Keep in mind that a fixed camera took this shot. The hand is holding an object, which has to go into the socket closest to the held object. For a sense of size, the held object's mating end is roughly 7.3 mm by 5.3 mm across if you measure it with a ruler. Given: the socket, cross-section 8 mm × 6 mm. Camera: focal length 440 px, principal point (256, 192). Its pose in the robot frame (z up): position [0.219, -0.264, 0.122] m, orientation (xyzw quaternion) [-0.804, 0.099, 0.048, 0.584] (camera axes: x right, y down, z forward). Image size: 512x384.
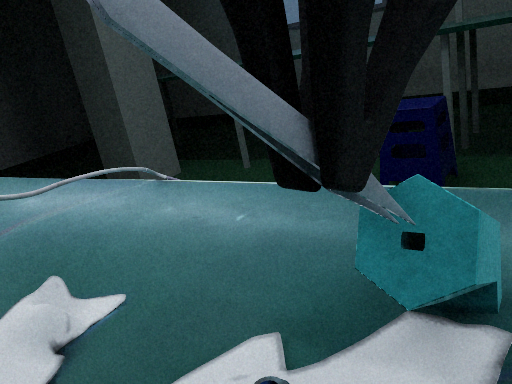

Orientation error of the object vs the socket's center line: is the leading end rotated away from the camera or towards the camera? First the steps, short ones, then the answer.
Leading end at (406, 223)
50 mm back along its center line: (335, 169)
If it were straight, that would be at (339, 205)
The difference has a component of 13.0 px away from the camera
At about 4.0 px/mm, that's 13.0 / 4.0 = 3.2 mm
Its back end leans asin(3.2 / 50) = 4° that way, so its leading end points towards the camera
Final answer: Towards
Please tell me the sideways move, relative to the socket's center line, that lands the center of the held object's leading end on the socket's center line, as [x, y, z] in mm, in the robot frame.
[-2.4, -1.2, -4.3]
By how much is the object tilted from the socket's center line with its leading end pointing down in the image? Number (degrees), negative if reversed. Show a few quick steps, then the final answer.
Leading end at (406, 223)
50 mm back along its center line: (335, 169)
If it were straight, that would be at (339, 205)
The difference has a component of 35.0 px up in the image
At about 4.39 px/mm, that's 35.0 / 4.39 = 8.0 mm
Its back end leans asin(8.0 / 50) = 9° that way, so its leading end points down in the image
Final answer: 9
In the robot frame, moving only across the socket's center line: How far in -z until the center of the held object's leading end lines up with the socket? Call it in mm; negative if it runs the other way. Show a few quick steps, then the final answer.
Move down in the image ≈ 5.1 mm, along [-0.42, -0.28, -0.86]
Move away from the camera ≈ 0.4 mm, along [-0.71, 0.69, 0.12]
z: 5.1 × -0.86 + 0.4 × 0.12 = -4.3 mm
Final answer: 4.3
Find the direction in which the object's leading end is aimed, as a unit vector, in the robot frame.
[0.53, 0.56, -0.63]
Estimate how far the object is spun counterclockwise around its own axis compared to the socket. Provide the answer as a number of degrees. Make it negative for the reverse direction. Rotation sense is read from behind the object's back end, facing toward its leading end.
0
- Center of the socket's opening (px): (412, 241)
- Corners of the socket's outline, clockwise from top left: (401, 231), (425, 233), (424, 251), (400, 248)
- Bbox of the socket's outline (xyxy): [400, 231, 425, 251]
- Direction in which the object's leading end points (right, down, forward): [0.58, 0.30, 0.75]
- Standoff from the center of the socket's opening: 12.5 mm
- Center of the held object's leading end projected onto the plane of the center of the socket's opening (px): (417, 226)
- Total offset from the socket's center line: 5.1 mm
